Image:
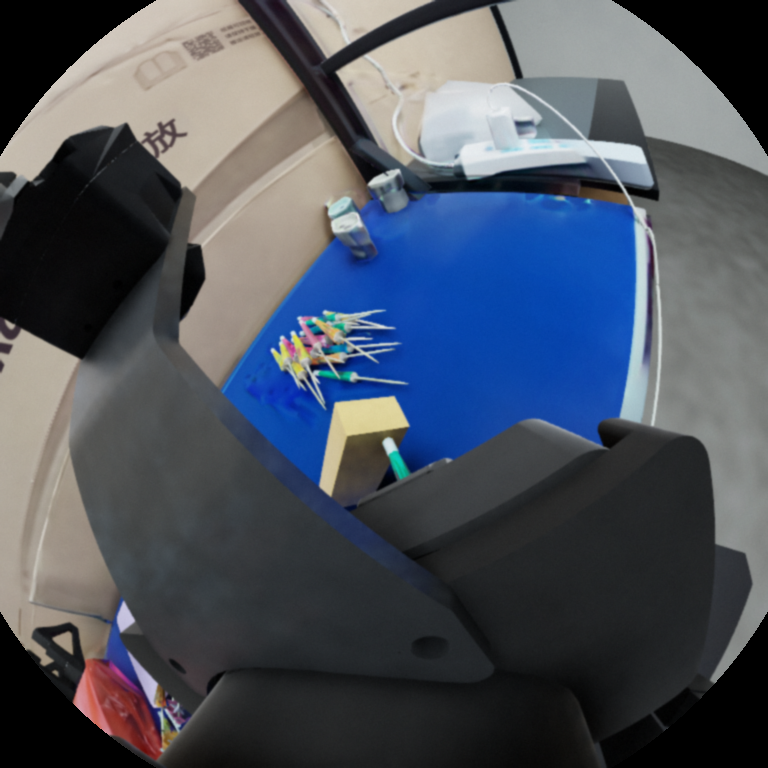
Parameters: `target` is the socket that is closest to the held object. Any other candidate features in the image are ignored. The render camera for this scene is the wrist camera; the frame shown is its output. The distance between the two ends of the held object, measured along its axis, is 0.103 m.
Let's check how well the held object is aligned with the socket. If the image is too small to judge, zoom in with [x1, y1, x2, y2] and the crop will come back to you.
[340, 420, 440, 520]
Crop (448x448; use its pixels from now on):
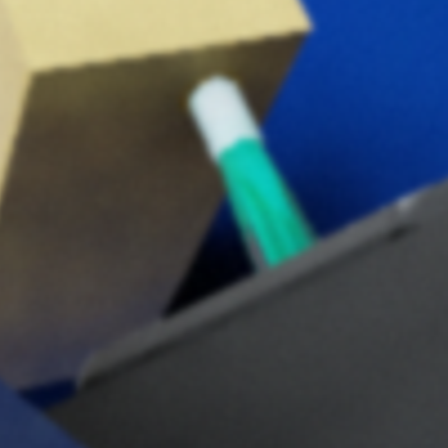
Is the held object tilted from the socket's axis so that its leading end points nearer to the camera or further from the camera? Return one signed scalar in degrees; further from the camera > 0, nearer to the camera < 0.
-3
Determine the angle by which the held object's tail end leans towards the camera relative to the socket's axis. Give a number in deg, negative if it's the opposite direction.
-3
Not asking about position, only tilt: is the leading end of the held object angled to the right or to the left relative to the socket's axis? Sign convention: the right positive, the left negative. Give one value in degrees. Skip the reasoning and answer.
-1
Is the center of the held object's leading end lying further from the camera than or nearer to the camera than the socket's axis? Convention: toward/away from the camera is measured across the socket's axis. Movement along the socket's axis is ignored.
nearer
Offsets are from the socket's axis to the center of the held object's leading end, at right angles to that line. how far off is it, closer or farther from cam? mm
closer, 4.9 mm
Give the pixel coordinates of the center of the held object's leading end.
(208, 86)
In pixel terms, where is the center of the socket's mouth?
(210, 94)
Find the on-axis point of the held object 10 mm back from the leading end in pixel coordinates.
(245, 166)
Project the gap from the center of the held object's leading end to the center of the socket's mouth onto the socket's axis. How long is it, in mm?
1.8 mm
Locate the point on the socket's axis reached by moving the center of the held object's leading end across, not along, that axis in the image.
(216, 107)
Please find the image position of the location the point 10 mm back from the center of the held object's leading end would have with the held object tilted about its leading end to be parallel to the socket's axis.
(243, 165)
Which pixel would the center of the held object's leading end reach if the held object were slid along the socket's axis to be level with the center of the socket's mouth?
(202, 73)
